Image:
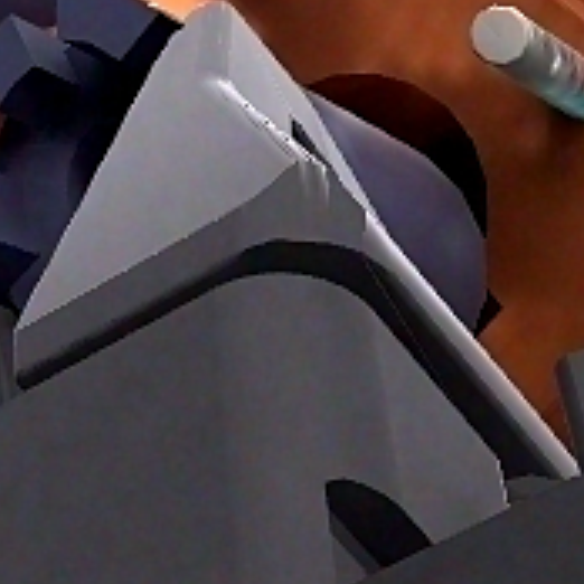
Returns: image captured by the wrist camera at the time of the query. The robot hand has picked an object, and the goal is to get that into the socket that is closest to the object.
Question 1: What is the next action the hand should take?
Shift the object 6.1 mm toward the top of the picture and 1.7 mm to the far side. Then push it straight in.
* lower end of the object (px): x=354, y=283
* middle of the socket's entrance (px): x=367, y=223
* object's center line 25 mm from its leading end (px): x=247, y=238
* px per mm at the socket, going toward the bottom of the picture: 9.8
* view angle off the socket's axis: 24.0°
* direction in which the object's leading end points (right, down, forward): [0.50, 0.29, 0.81]
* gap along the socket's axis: 1.7 mm
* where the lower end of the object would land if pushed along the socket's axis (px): x=361, y=285
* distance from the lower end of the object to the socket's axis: 6.3 mm
